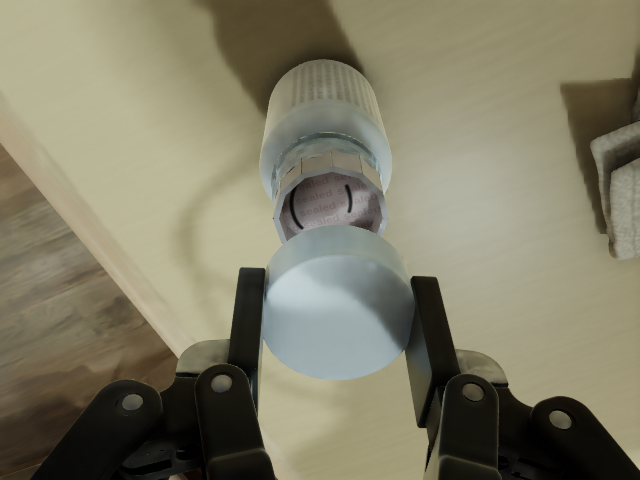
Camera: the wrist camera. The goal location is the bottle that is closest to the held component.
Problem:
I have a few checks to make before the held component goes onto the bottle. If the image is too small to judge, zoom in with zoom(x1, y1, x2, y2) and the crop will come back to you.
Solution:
zoom(200, 80, 450, 330)
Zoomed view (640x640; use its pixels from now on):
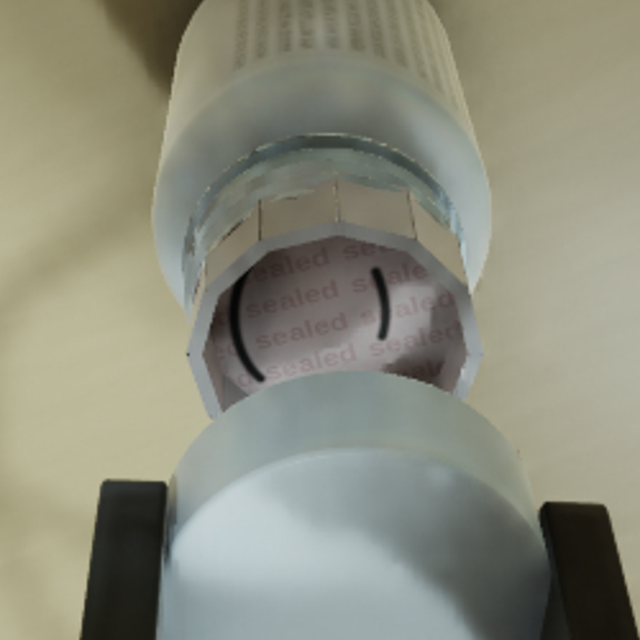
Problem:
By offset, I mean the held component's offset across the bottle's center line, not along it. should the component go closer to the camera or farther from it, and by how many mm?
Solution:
closer to the camera, 8.9 mm
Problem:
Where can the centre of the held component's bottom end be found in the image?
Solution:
(348,533)
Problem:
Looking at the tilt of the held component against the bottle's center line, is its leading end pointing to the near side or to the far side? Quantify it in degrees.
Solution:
far side, 3.2 degrees
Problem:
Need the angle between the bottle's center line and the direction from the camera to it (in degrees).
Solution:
31.4 degrees
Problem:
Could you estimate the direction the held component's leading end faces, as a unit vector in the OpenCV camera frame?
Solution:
[-0.02, -0.50, 0.86]
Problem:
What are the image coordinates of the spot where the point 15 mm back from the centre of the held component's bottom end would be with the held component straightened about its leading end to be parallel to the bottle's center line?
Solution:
(353,617)
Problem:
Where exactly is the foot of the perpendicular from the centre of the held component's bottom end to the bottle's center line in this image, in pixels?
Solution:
(343,472)
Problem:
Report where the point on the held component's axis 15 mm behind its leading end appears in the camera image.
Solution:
(353,611)
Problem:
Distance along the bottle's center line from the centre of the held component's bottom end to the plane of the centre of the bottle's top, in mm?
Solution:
26.0 mm
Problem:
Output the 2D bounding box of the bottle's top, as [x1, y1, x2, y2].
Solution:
[187, 220, 483, 474]
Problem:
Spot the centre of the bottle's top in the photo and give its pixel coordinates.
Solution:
(335,354)
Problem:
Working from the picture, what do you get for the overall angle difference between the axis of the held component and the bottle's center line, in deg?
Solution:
3.2 degrees
